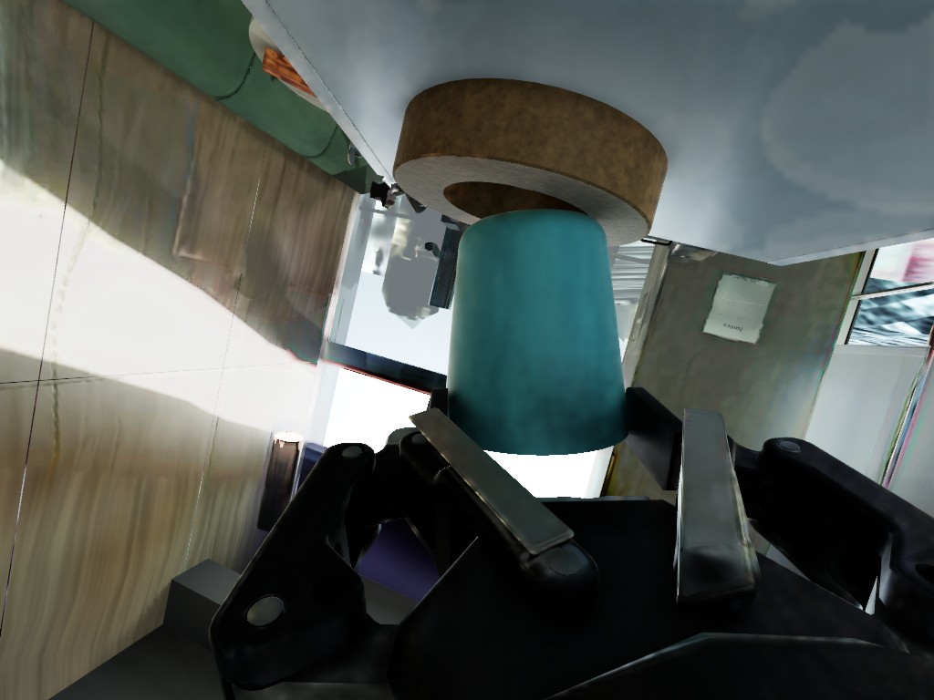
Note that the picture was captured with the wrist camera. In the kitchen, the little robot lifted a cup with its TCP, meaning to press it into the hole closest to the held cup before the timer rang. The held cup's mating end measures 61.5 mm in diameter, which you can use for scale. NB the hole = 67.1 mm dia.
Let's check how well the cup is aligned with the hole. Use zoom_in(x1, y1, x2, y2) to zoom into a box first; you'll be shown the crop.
zoom_in(340, 70, 790, 520)
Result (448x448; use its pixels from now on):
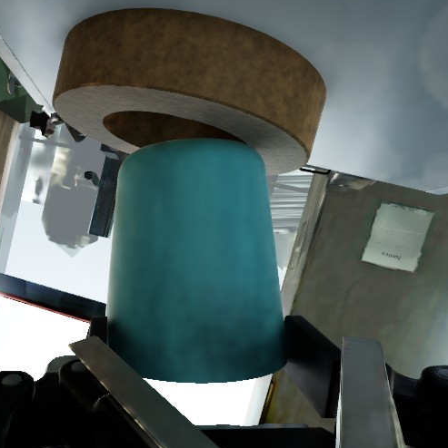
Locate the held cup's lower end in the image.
(189, 150)
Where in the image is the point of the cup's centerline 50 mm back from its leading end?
(190, 272)
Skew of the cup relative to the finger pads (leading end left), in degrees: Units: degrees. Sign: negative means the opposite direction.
1
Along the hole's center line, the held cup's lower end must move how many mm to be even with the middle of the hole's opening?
6.6 mm
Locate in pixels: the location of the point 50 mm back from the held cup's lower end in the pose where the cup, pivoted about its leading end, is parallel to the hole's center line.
(159, 269)
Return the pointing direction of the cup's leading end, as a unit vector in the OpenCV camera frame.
[-0.03, -1.00, -0.09]
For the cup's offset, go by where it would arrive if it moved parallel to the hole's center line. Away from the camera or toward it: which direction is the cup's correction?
Away from the camera.
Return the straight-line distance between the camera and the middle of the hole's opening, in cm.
19.4 cm
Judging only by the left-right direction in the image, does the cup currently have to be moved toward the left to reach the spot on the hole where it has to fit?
Yes
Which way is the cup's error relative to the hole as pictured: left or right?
Right
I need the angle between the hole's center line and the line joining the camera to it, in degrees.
75°
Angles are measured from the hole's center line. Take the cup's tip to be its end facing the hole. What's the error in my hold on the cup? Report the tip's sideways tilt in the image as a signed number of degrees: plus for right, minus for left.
-15°
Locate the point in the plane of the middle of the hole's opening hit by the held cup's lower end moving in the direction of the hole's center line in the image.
(193, 134)
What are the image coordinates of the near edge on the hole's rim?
(180, 116)
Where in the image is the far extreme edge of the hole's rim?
(173, 157)
